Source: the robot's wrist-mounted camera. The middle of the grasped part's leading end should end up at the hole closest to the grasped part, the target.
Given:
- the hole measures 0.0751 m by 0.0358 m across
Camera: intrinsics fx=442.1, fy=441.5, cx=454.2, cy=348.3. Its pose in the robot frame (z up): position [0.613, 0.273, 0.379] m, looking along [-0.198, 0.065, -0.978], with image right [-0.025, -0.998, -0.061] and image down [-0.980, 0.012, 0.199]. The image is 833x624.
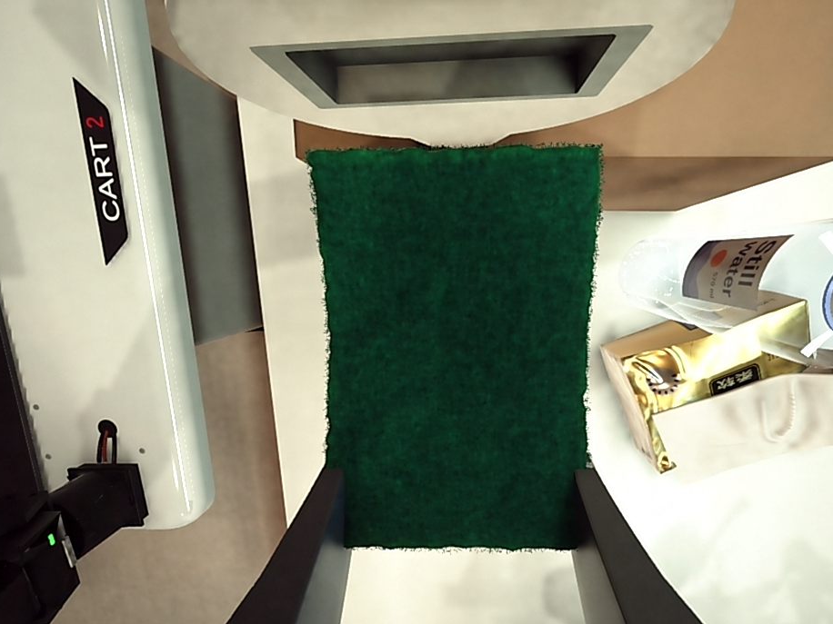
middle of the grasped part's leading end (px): [453, 159]
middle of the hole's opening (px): [451, 75]
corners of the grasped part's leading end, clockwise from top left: [301, 144], [605, 137], [573, 171], [339, 176]
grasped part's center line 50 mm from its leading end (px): [455, 349]
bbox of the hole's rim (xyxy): [283, 33, 617, 104]
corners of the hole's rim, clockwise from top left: [283, 51], [617, 33], [580, 93], [333, 104]
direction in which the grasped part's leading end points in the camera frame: [-0.01, -0.99, -0.14]
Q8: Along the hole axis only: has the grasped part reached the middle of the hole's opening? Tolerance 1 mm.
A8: no
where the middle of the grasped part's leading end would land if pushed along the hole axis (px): [451, 66]
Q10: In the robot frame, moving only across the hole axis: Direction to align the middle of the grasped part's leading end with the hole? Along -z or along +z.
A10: -z
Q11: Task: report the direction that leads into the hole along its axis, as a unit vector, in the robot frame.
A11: [1.00, 0.00, 0.00]
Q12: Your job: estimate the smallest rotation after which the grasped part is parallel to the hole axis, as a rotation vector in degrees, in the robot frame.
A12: [0, -3, 1]
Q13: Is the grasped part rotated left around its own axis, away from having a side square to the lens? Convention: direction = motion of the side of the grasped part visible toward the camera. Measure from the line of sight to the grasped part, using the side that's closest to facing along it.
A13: yes
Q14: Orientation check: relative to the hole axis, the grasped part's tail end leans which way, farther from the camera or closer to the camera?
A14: closer
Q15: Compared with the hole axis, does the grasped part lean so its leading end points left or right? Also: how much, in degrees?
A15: right, 1°
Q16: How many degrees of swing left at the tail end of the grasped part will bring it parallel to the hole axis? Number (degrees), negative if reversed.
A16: -1
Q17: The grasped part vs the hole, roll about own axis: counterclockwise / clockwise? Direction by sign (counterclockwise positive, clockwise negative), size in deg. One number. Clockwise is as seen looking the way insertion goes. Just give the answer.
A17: -1
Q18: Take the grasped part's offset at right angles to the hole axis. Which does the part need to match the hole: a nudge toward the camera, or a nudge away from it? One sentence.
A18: It needs a nudge away from the camera.
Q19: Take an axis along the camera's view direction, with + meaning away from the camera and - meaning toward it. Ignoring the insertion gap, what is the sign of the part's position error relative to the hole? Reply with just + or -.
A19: -
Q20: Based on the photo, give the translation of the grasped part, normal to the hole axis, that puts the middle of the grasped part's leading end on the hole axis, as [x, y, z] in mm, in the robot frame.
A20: [0.0, 0.5, -5.3]
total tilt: 3°
